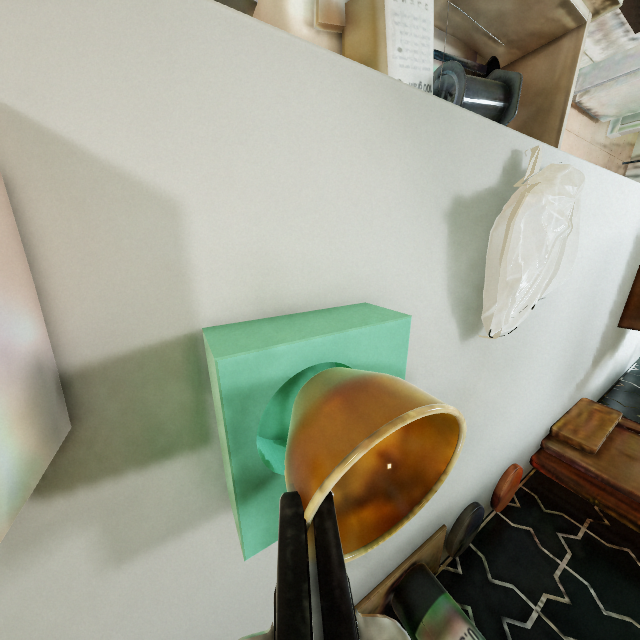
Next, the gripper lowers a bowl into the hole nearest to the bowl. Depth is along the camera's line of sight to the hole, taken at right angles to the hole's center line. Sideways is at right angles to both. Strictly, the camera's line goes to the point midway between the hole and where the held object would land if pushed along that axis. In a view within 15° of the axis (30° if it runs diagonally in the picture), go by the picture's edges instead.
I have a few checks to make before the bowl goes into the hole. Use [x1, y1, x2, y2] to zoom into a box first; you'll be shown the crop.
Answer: [190, 240, 490, 540]
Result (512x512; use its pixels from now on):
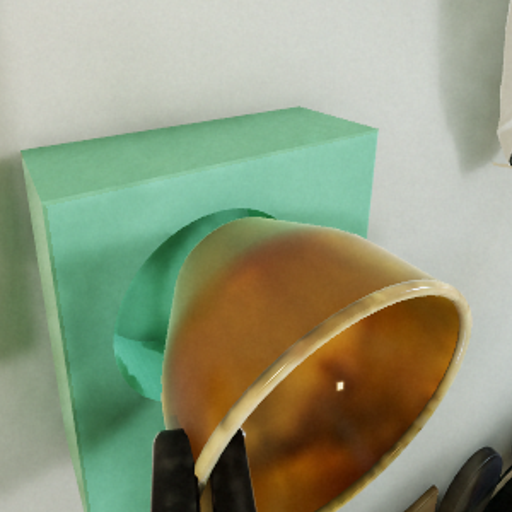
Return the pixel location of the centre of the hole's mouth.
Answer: [217, 307]
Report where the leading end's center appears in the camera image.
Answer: [231, 267]
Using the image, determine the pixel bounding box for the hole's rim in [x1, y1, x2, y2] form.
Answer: [113, 208, 299, 402]
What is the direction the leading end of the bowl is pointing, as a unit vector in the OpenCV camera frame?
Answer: [-0.46, -0.40, 0.80]
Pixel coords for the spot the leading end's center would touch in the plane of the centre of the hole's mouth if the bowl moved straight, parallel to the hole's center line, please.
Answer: [225, 262]
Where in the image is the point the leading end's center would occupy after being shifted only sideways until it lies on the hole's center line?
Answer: [223, 313]
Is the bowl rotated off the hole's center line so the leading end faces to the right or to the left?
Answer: right
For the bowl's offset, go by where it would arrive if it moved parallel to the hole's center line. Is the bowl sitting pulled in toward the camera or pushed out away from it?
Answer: Pulled in toward the camera, 11.1 mm.
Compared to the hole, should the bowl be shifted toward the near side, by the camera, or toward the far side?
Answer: Toward the far side, 11.1 mm.
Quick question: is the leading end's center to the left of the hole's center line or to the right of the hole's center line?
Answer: right
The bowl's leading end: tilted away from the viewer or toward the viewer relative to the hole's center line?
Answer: toward
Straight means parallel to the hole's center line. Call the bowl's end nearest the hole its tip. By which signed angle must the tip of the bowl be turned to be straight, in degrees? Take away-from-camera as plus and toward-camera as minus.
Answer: +5.4°
